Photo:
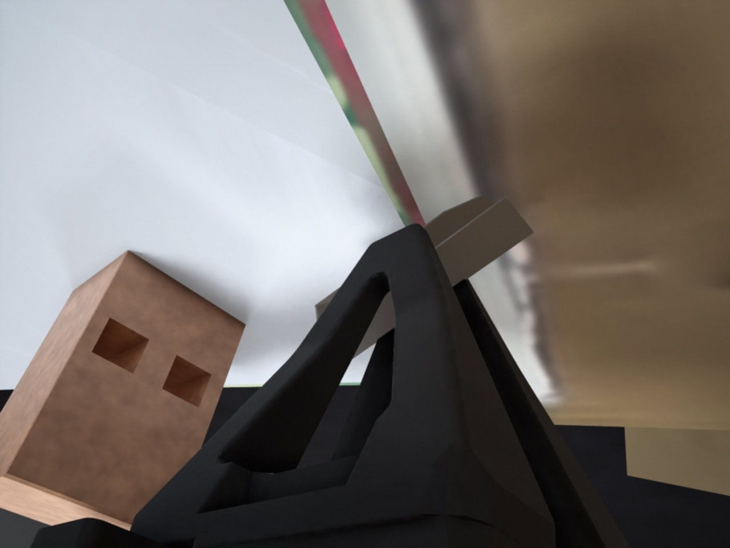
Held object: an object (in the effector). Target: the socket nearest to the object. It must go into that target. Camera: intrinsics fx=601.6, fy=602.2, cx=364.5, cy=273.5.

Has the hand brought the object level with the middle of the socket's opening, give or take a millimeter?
No
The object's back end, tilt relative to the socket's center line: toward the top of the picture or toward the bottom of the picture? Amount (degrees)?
Up, 14°
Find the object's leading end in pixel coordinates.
[332, 332]
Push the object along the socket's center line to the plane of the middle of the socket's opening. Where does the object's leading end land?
[197, 383]
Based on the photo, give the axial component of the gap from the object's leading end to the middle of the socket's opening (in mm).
61.7 mm
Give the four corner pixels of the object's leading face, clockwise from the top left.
[314, 305], [346, 330], [351, 360], [317, 335]
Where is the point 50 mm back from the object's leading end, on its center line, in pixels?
[507, 208]
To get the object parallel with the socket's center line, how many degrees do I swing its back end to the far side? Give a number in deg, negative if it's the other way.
-19
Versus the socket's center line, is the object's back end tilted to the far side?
Yes
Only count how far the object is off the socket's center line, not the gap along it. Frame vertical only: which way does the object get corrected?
Toward the top
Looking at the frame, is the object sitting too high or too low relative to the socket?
Too low
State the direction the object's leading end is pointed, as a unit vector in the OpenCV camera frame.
[-0.76, 0.56, 0.32]
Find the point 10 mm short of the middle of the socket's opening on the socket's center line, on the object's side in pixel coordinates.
[205, 374]
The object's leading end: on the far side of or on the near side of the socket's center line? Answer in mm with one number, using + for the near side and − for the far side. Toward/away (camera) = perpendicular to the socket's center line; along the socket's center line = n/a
-2.8
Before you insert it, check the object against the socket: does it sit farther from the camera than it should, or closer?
Farther
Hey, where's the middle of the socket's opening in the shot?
[187, 381]
